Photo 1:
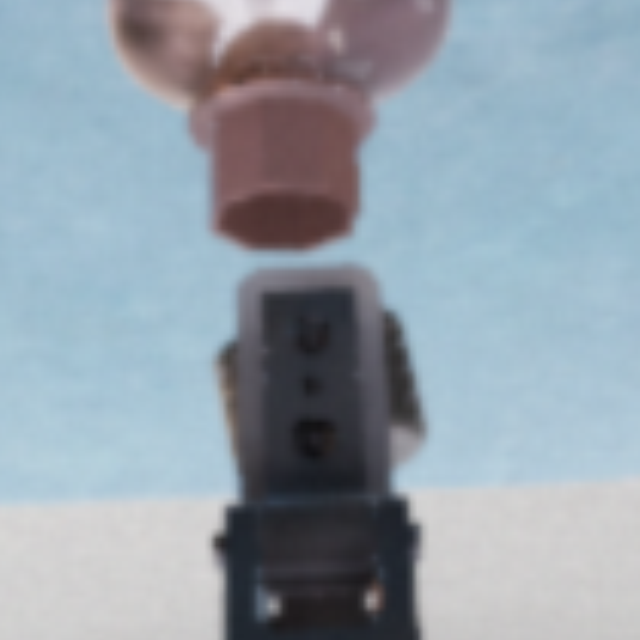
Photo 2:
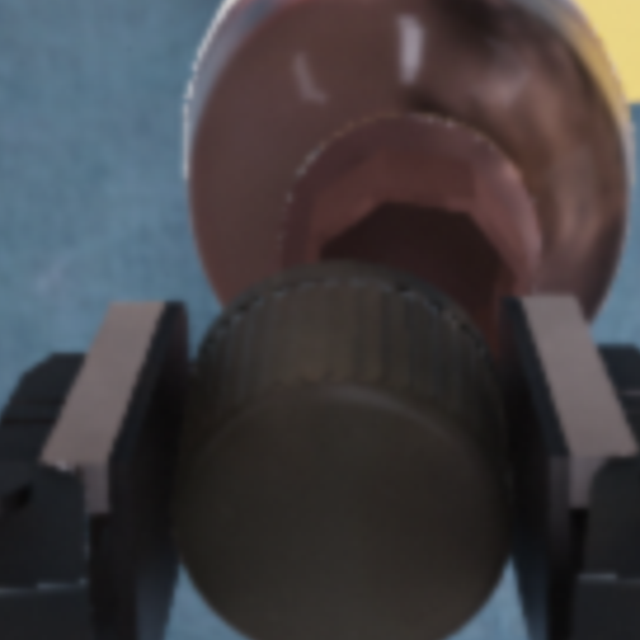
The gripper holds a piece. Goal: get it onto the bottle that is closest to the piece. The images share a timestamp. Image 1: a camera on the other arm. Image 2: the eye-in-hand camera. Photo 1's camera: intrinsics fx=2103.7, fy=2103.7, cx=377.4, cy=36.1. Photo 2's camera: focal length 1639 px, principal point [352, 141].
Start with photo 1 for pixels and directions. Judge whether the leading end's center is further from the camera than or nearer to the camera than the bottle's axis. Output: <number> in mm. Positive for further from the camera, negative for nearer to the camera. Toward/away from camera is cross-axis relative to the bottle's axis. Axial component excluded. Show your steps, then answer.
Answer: Photo 1: leading end at [308, 347], bottle at [283, 221]
Photo 2: leading end at [345, 403], bottle at [412, 299]
Let g be the gap along the axis, d the offset away from photo 1's camera, and s the offset to the right in photo 1
s ≈ 3.4 mm
In photo 1 it looks 20.1 mm out along the axis: 0.89 g + 0.46 d = 20.1
In photo 2 it looks -6.9 mm across the axis (right is positive): -1.0 d - 0.07 s = -6.9
Solving: g = 19.1 mm, d = 6.7 mm
=> 6.7
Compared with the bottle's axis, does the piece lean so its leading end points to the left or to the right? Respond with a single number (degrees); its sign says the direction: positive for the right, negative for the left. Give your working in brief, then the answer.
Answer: Leading end at [308, 347]
10 mm back along its center line: [321, 404]
If it were straight, that would be at [310, 406]
The difference has a component of 11.7 px to the right
At about 6.38 px/mm, that's 11.7 / 6.38 = 1.8 mm
Its rear end leans asin(1.8 / 10) = 10° that way, so its leading end points to the left
=> -10
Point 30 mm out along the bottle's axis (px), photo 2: [420, 416]
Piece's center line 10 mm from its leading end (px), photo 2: [344, 467]
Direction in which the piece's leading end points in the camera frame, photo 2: [0.01, -0.42, 0.91]
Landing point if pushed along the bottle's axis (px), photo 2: [348, 330]
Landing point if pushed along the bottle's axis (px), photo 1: [305, 239]
